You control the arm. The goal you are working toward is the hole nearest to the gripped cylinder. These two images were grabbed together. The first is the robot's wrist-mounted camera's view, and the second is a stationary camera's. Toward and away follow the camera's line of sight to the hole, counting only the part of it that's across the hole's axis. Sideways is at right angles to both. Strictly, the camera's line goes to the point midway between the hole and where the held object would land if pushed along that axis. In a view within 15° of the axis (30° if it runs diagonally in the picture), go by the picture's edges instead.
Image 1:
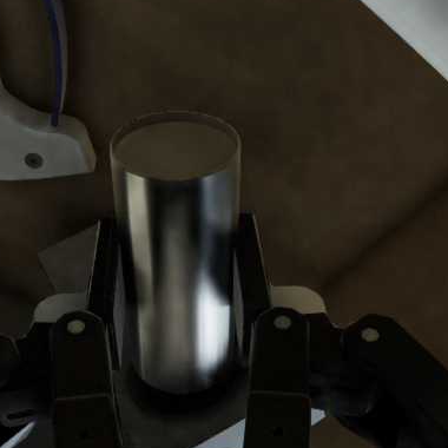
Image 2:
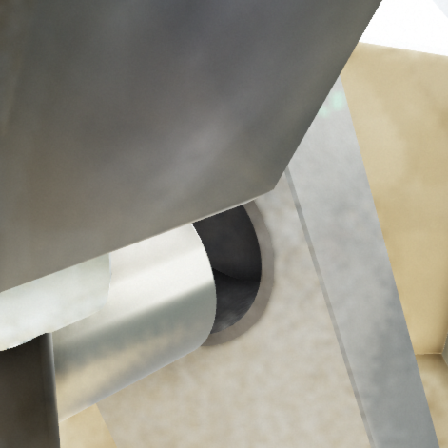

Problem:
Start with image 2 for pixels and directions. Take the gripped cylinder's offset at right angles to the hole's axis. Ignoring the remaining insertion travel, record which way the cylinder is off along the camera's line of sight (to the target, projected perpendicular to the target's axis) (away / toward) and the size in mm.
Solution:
Away, 1.6 mm
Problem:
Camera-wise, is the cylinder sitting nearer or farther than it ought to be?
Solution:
farther
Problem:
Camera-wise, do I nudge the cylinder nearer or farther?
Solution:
nearer
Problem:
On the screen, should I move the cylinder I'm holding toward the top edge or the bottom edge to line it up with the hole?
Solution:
top
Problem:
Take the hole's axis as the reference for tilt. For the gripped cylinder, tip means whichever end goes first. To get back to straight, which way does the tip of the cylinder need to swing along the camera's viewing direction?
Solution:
Away from the camera
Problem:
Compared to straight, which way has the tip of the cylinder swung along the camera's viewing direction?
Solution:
Toward the camera
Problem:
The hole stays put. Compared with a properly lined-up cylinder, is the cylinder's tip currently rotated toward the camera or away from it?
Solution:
The tip is rotated 11° toward the camera.
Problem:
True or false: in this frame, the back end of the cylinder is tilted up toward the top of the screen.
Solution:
True
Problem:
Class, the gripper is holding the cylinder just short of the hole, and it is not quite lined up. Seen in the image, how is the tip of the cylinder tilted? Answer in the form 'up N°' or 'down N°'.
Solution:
down 9°
